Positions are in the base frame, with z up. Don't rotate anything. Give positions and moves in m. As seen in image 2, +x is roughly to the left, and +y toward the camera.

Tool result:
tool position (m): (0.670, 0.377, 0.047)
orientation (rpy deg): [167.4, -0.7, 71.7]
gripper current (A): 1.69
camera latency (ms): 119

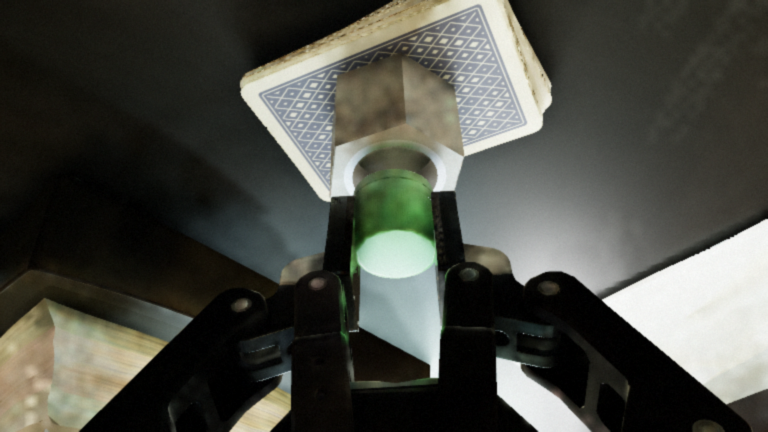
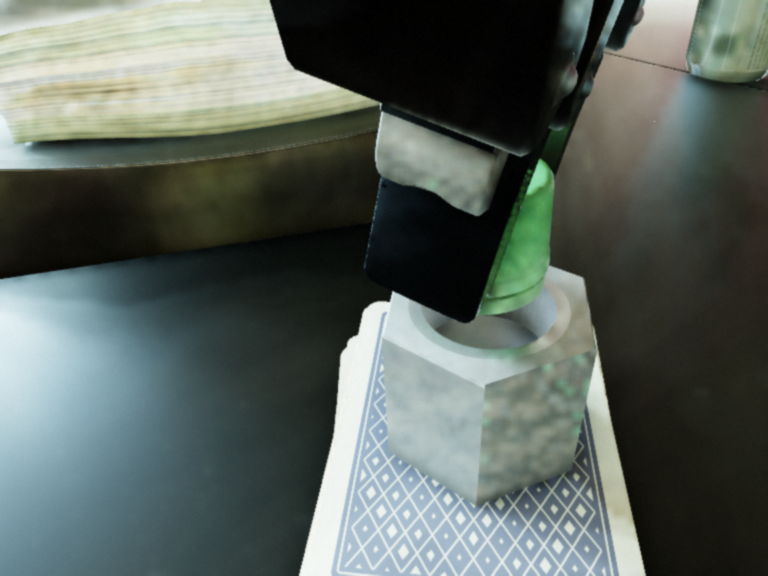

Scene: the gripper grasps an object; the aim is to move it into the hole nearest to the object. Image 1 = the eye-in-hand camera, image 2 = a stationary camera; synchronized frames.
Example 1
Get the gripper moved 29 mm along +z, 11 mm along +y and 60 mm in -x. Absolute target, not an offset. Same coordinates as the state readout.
(0.610, 0.388, 0.076)
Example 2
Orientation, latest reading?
[167.4, -0.7, 71.7]
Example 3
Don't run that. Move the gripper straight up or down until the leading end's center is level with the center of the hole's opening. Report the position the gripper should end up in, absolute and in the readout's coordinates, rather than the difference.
(0.670, 0.377, 0.041)
